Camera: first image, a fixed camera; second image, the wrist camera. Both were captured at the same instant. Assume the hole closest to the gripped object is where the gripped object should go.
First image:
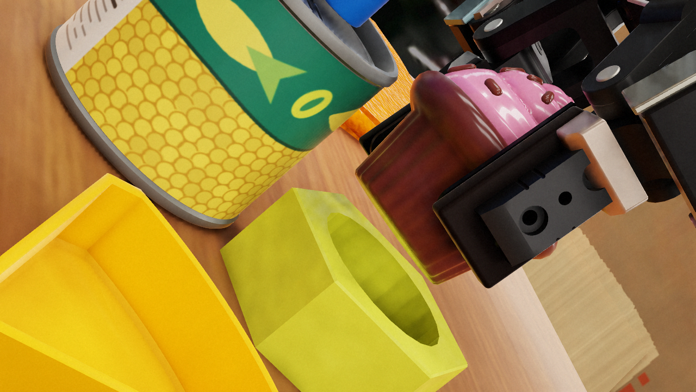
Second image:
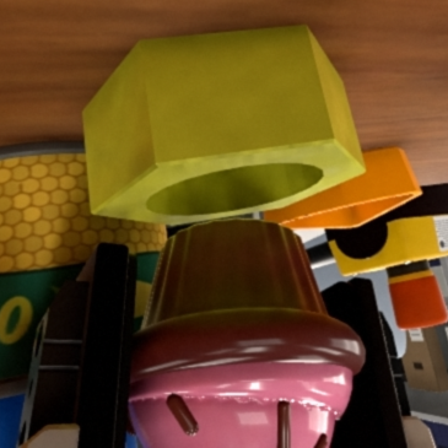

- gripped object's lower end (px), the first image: [393, 228]
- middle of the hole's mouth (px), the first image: [383, 278]
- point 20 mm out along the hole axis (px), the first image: [447, 226]
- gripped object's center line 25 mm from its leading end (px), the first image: [480, 167]
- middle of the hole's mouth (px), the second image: [236, 192]
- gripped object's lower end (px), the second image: [232, 247]
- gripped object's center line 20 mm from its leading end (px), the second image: [236, 336]
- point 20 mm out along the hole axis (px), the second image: [252, 282]
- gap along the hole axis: 11 mm
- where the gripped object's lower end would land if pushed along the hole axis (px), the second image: [225, 203]
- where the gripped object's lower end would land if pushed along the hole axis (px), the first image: [359, 257]
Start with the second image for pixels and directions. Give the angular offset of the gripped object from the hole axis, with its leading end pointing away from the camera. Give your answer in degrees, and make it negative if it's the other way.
16
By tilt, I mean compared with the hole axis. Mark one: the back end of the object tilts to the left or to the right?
left
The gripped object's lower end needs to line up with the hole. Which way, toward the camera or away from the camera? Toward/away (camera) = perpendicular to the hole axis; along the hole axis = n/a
toward
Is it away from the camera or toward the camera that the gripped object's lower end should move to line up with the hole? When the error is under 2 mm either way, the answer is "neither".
toward
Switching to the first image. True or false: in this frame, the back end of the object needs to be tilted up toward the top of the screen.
True
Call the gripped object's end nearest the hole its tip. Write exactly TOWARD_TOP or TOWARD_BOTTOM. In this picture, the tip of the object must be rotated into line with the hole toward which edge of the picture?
TOWARD_BOTTOM
